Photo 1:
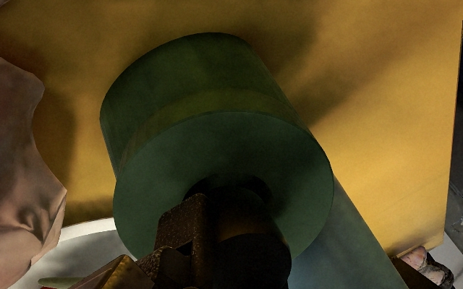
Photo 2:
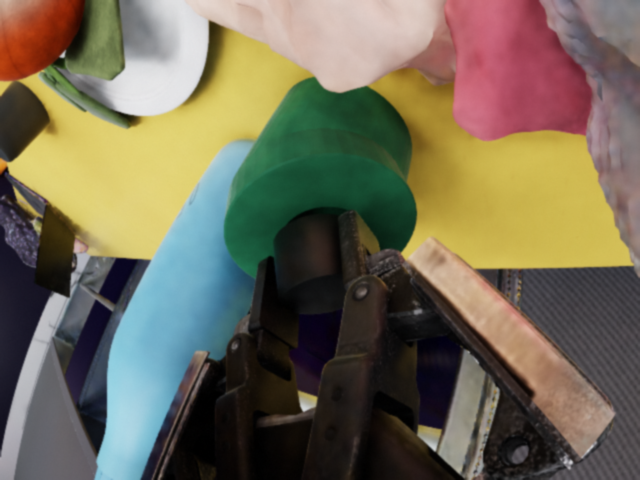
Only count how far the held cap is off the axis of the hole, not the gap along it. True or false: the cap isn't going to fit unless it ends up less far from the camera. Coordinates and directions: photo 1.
True

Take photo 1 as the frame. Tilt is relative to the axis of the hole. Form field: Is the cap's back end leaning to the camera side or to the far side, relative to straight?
The back end leans 4° to the camera side.

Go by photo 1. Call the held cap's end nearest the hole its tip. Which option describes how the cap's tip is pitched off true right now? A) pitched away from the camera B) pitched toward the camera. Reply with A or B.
A

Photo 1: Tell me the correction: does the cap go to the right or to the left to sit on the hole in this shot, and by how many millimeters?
To the right, 3 millimeters

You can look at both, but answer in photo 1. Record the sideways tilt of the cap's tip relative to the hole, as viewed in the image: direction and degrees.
Left, 7°

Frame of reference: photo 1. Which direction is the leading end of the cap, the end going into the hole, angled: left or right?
left

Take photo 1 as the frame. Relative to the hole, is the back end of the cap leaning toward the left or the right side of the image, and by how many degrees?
Toward the right side, 7 degrees
